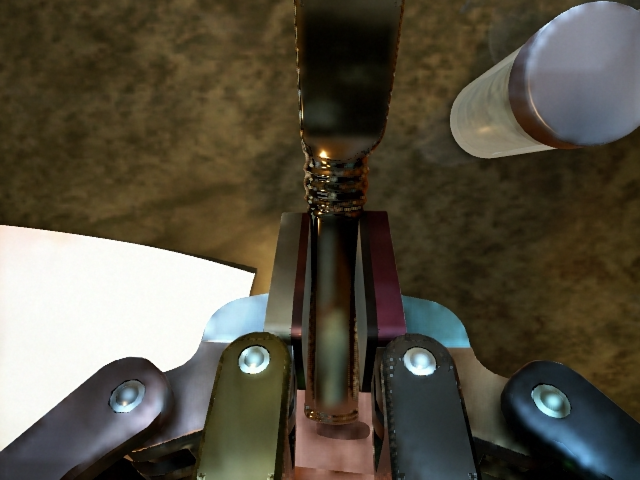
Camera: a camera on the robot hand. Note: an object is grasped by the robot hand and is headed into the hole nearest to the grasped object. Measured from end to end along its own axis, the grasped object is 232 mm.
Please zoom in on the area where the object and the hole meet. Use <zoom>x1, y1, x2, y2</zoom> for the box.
<zoom>120, 190, 410, 480</zoom>
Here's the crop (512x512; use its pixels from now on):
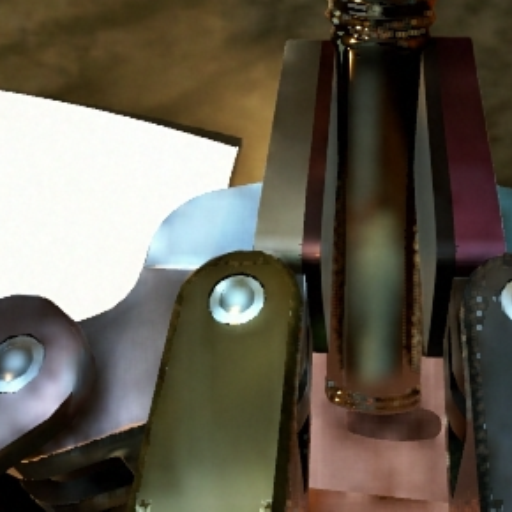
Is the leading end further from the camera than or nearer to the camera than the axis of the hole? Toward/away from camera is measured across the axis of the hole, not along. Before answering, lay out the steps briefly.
Leading end at (372, 398), hole at (392, 421)
Gap along the axis ≈ 10.7 mm
Pushed straight in, it lands at (373, 430)
Its miss has a component of 9.0 px nearer to the camera
Scale that way ≈ 3.82 px/mm
Offset = 9.0 / 3.82 = 2.4 mm
Final answer: Nearer
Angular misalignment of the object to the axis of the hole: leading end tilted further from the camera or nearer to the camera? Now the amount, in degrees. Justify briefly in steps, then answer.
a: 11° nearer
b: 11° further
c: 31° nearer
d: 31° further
Leading end at (372, 398)
50 mm back along its center line: (375, 253)
If it were straight, that would be at (370, 217)
The difference has a component of 32.1 px nearer to the camera
At about 3.47 px/mm, that's 32.1 / 3.47 = 9.3 mm
Its rear end leans asin(9.3 / 50) = 11° that way, so its leading end points further from the camera
Final answer: b
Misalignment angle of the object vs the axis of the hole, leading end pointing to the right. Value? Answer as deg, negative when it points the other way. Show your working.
Leading end at (372, 398)
50 mm back along its center line: (375, 253)
If it were straight, that would be at (370, 217)
The difference has a component of 5.1 px to the right
At about 5.41 px/mm, that's 5.1 / 5.41 = 0.9 mm
Its rear end leans asin(0.9 / 50) = 1° that way, so its leading end points to the left
Final answer: -1
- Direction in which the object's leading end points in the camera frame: [0.01, 0.79, 0.61]
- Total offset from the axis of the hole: 5.1 mm
